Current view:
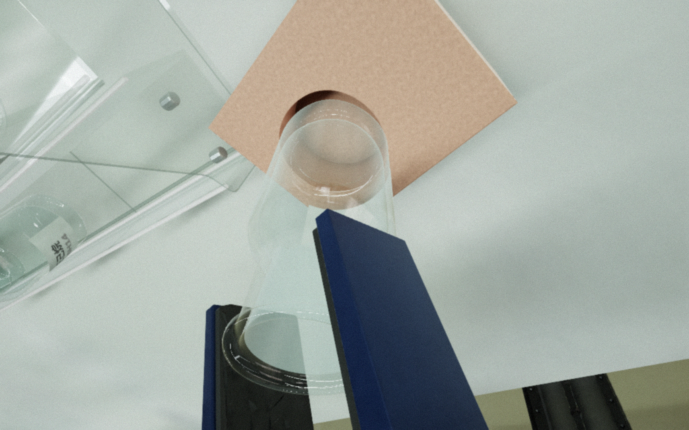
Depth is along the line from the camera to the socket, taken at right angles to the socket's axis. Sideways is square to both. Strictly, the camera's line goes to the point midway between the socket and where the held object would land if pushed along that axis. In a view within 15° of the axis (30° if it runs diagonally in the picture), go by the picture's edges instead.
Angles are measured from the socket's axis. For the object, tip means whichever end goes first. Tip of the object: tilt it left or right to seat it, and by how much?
Right by 6.1°
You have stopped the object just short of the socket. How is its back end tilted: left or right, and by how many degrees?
Right, 6.1°
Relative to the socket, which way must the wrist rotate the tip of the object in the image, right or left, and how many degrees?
Right, 6.1 degrees
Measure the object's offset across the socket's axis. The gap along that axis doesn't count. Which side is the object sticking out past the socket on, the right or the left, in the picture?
right
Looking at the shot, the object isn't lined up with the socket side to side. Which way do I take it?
Left
